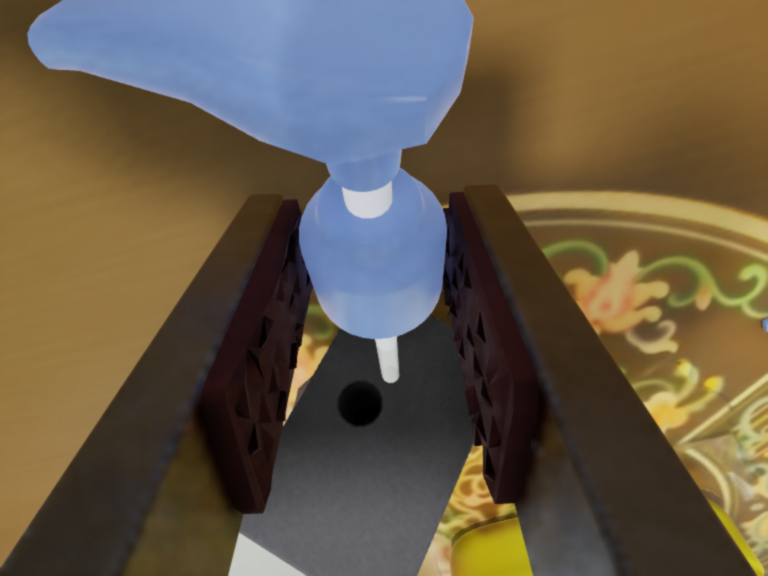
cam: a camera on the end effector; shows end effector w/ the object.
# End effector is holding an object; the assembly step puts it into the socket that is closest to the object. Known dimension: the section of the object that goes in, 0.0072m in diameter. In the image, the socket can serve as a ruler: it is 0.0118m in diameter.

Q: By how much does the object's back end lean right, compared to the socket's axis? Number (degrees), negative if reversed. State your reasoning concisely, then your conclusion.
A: Leading end at [390, 374]
50 mm back along its center line: [381, 298]
If it were straight, that would be at [382, 306]
The difference has a component of 1.0 px left
At about 5.69 px/mm, that's 1.0 / 5.69 = 0.2 mm
Its back end leans asin(0.2 / 50) = 0° that way
=> 0
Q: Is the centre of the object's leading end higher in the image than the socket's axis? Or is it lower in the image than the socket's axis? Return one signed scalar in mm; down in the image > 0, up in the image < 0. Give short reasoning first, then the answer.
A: Leading end at [390, 374], socket at [360, 403]
Gap along the axis ≈ 3.7 mm
Pushed straight in, it lands at [391, 377]
Its miss has a component of 25.5 px up in the image
Scale that way ≈ 3.62 px/mm
Offset = 25.5 / 3.62 = 7.0 mm
=> -7.0
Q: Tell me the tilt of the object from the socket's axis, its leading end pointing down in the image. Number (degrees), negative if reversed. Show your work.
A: Leading end at [390, 374]
50 mm back along its center line: [381, 298]
If it were straight, that would be at [382, 306]
The difference has a component of 8.8 px up in the image
At about 5.28 px/mm, that's 8.8 / 5.28 = 1.7 mm
Its back end leans asin(1.7 / 50) = 2° that way, so its leading end points down in the image
=> 2
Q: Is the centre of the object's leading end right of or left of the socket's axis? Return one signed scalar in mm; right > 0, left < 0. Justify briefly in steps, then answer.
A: Leading end at [390, 374], socket at [360, 403]
Gap along the axis ≈ 3.7 mm
Pushed straight in, it lands at [391, 377]
Its miss has a component of 30.8 px right
Scale that way ≈ 3.61 px/mm
Offset = 30.8 / 3.61 = 8.5 mm
=> 8.5
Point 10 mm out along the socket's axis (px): [356, 396]
